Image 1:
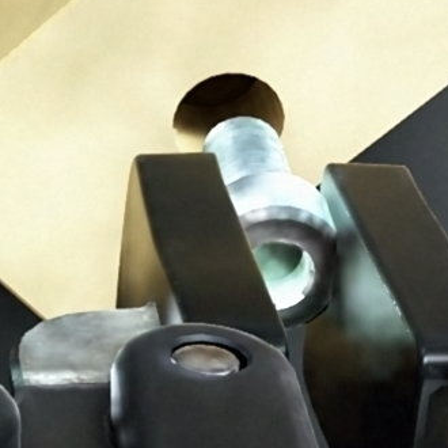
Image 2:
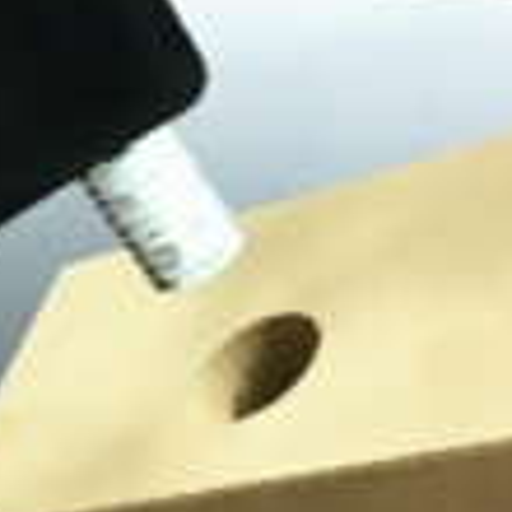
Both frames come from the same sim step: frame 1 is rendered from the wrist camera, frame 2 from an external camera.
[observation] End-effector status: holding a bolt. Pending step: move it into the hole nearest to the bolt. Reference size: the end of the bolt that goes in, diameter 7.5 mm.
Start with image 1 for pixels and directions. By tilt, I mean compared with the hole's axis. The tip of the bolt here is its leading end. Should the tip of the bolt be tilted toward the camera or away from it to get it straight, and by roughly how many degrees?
Toward the camera, 4.7°
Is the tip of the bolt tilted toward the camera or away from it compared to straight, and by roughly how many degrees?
Away from the camera, 4.7°
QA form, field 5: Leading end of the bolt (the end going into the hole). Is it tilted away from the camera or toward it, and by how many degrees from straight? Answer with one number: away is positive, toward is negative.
4.7°
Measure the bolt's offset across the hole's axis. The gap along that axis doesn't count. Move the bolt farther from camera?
Yes
